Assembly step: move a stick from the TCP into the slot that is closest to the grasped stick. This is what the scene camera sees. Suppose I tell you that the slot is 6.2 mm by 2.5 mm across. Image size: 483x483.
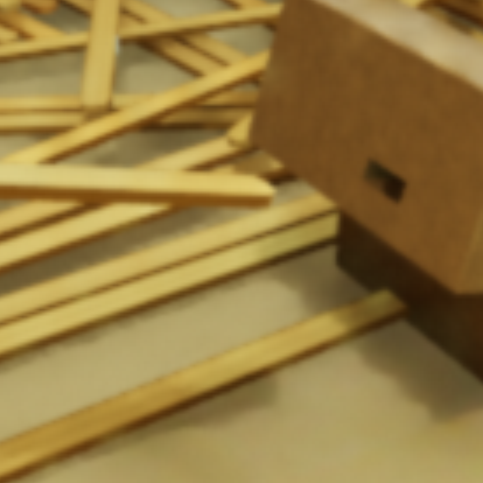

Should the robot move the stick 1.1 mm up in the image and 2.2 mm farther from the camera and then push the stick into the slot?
No. Swing the stick's tail end 6 degrees closer to the camera, pivoting on its leading end. Then make that move, and push it straight in.
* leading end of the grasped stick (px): (269, 191)
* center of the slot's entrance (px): (384, 180)
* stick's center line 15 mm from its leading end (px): (122, 185)
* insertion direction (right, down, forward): [0.81, 0.00, 0.59]
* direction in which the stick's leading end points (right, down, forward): [0.87, 0.04, 0.49]

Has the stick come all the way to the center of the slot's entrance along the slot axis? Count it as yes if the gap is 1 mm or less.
no
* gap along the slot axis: 16.4 mm
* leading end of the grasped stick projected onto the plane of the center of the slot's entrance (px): (398, 192)
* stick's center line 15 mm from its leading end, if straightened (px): (130, 191)
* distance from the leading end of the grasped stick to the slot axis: 2.5 mm
